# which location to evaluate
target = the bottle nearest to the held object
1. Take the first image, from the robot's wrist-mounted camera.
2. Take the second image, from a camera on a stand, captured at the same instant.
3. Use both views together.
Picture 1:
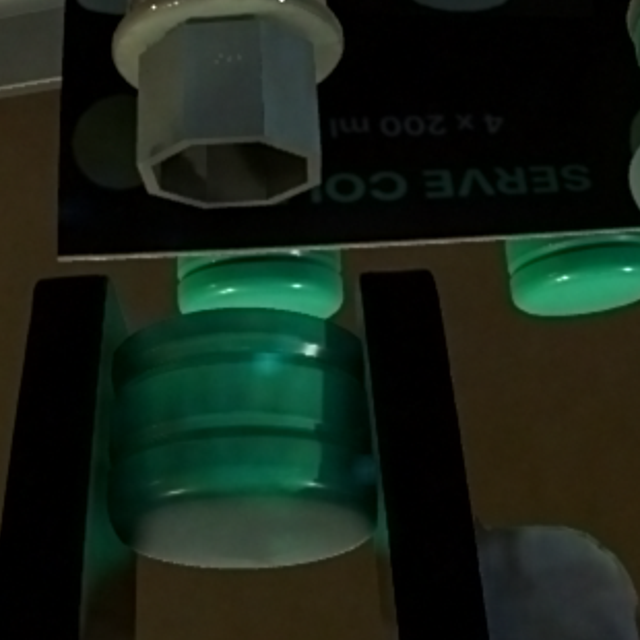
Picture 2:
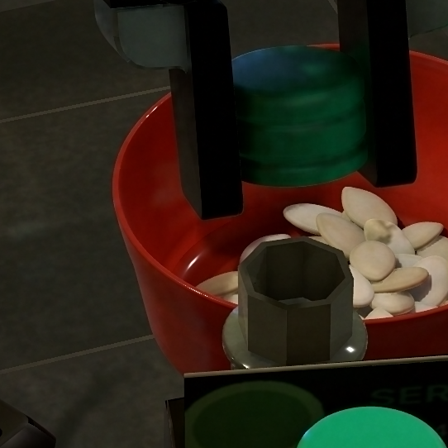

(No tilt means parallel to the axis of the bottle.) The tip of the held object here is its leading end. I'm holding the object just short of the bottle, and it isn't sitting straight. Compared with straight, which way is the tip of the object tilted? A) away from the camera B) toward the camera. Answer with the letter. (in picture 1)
A
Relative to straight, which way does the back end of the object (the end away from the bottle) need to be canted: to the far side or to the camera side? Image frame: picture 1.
Far side
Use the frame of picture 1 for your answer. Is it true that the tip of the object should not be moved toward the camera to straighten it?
No
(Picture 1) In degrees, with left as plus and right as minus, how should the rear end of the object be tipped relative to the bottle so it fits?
-2.1°
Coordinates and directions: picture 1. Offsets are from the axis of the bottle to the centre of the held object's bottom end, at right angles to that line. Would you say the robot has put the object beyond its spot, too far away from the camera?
No
